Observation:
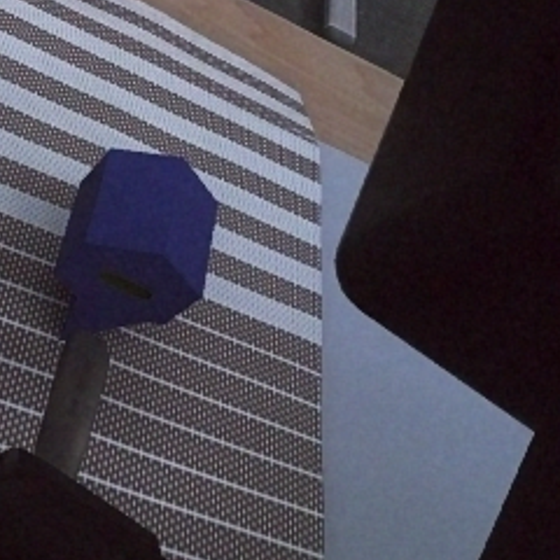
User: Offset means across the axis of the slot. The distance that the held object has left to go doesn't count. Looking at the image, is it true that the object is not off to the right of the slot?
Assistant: Yes
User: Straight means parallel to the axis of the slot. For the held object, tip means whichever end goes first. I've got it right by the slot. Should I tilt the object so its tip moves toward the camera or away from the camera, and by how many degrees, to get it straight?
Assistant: Tip toward the camera, 29.2°
